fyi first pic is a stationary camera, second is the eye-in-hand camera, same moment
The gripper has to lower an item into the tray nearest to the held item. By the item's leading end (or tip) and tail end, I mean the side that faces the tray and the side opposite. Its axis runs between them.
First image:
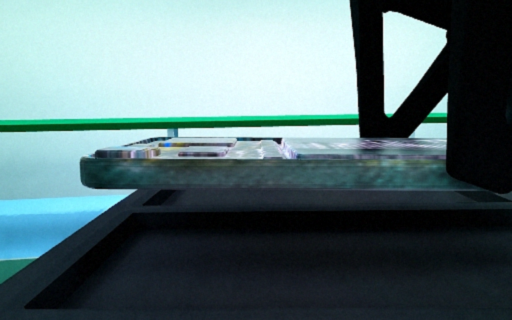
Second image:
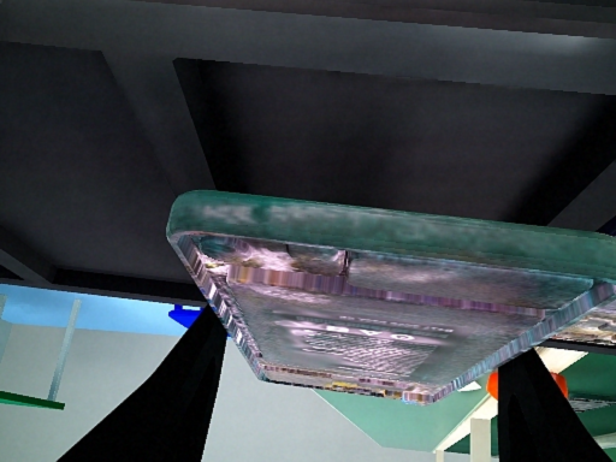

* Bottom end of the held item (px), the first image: (373, 168)
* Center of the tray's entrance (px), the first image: (354, 246)
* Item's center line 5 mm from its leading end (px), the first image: (374, 153)
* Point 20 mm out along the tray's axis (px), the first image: (356, 188)
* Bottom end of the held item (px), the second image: (361, 330)
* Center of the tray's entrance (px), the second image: (366, 251)
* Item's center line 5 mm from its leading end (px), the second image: (359, 347)
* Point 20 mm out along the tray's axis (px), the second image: (362, 313)
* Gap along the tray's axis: 27 mm
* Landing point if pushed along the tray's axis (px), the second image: (367, 245)
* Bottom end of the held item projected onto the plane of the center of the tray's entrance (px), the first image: (371, 245)
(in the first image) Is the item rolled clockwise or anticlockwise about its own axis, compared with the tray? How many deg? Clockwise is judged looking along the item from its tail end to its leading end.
Anticlockwise, 1°
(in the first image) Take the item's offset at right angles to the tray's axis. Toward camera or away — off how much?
2 mm away from the camera.
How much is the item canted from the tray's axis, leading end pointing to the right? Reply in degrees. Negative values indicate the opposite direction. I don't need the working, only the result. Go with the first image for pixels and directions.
-1
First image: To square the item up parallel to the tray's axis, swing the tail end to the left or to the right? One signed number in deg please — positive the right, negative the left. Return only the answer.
-1
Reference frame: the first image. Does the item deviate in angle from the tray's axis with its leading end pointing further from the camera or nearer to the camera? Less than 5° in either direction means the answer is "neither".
neither
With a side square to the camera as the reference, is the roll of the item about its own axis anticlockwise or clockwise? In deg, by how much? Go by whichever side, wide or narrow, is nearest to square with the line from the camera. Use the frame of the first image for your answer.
Anticlockwise, 17°
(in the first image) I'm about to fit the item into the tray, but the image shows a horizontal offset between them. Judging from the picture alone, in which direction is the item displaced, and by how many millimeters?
Right, 5 mm.
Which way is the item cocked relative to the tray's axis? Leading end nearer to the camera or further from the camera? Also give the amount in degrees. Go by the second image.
Further, 1°
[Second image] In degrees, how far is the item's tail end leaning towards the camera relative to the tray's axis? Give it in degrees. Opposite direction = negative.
1
